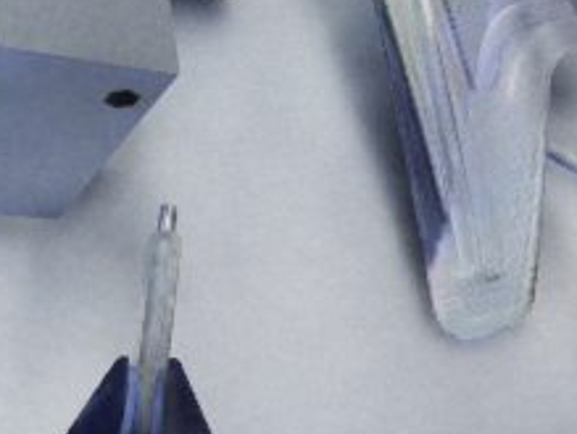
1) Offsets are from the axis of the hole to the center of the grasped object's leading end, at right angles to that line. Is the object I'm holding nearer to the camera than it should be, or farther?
It's nearer than it should be.
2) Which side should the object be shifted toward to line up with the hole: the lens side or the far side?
the far side
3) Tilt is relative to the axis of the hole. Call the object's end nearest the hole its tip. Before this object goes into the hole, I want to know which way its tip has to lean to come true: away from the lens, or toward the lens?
Toward the lens
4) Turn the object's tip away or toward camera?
toward
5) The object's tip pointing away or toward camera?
away
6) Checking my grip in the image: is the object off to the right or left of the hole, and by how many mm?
Right, 6.0 mm
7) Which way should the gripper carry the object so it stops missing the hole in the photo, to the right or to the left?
It should carry it to the left.
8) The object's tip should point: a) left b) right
a
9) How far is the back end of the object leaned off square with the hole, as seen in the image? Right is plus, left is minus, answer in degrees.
-13°
